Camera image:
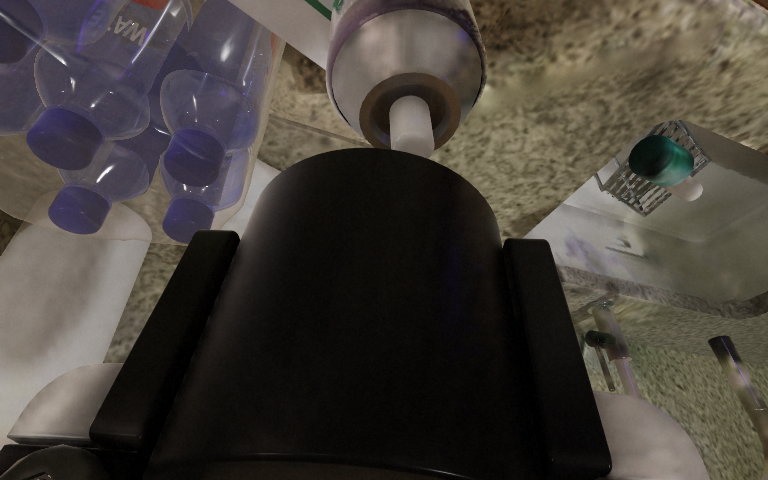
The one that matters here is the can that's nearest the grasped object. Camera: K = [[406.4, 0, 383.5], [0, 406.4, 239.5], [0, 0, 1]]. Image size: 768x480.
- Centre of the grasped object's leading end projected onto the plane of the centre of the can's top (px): (373, 137)
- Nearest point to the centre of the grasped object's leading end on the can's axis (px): (423, 261)
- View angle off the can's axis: 42°
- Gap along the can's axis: 36 mm
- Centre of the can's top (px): (412, 151)
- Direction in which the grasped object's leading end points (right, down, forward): [0.07, -0.73, 0.68]
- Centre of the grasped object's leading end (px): (374, 249)
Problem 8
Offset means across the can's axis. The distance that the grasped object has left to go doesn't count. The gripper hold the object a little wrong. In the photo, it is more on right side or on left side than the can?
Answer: Left side
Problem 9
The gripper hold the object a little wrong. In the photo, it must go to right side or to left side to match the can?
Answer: Right side
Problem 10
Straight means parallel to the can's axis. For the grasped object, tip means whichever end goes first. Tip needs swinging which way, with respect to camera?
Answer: Toward the camera.
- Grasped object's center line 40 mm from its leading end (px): (352, 455)
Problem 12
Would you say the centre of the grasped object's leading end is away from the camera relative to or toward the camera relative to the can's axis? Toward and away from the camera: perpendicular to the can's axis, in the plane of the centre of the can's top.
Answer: Toward
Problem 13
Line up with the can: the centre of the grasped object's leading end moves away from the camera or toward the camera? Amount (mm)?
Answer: Away, 6 mm
